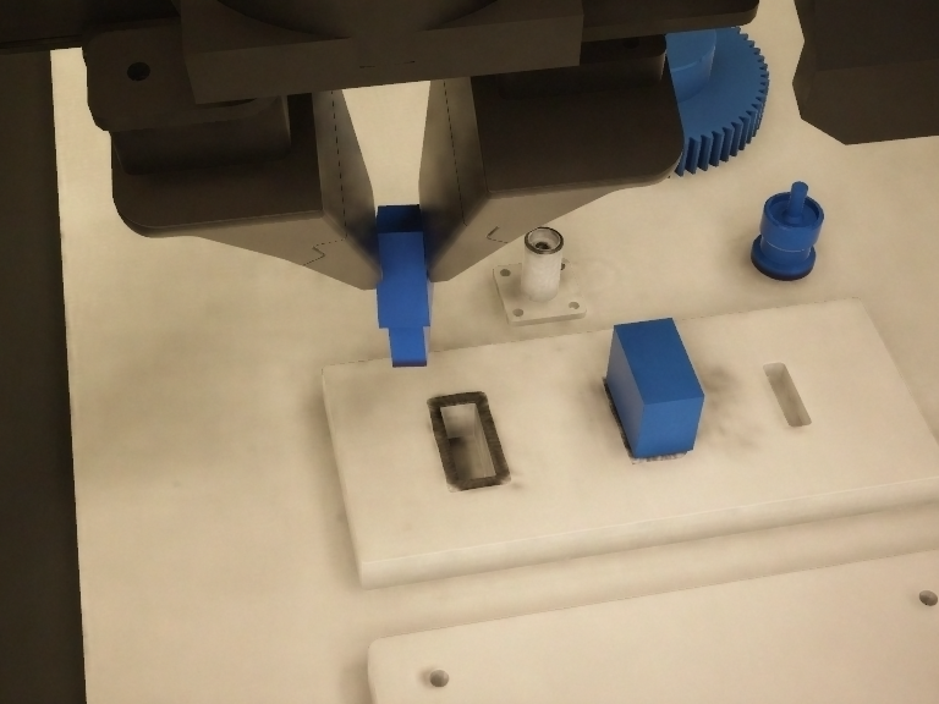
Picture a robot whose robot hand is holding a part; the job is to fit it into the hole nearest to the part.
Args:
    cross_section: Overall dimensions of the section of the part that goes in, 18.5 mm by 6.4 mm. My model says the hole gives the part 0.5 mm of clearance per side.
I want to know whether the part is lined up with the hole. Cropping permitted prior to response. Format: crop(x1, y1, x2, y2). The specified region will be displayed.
crop(130, 180, 570, 620)
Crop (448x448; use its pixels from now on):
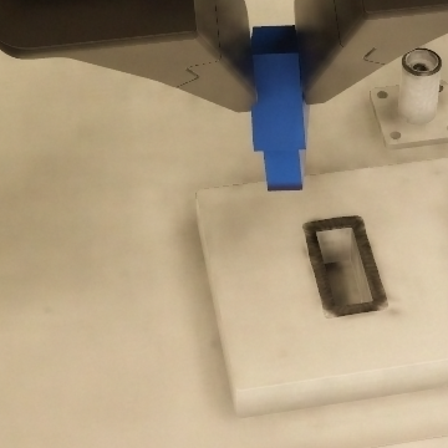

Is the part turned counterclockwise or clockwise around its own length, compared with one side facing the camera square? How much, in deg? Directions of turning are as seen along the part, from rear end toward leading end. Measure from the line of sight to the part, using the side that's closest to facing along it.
7 degrees clockwise

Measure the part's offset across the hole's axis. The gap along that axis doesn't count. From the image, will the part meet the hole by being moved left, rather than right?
No

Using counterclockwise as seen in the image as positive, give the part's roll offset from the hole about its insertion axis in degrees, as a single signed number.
-14

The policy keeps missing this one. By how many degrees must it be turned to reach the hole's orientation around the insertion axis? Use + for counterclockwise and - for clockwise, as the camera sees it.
14°

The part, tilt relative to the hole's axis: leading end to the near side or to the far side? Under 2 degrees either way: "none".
Near side

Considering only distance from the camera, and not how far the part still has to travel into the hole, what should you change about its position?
Move it closer to the camera

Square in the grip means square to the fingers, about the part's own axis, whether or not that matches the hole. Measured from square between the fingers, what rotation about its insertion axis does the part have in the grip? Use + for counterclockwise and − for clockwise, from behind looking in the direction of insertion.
-8°

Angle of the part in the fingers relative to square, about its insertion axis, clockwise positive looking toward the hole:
+8°

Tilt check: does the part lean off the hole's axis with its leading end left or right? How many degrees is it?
6 degrees right

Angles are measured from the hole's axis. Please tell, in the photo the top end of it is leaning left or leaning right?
left
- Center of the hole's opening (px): [344, 264]
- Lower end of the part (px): [288, 161]
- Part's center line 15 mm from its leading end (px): [281, 94]
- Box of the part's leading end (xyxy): [267, 133, 308, 191]
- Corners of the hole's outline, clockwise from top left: [314, 229], [352, 224], [374, 301], [335, 307]
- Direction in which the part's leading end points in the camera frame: [0.07, 0.81, 0.58]
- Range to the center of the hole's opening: 30.8 cm
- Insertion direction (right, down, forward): [-0.04, 0.68, 0.73]
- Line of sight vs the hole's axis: 40 degrees
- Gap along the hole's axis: 17.0 mm
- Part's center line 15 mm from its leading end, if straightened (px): [289, 104]
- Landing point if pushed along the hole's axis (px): [287, 221]
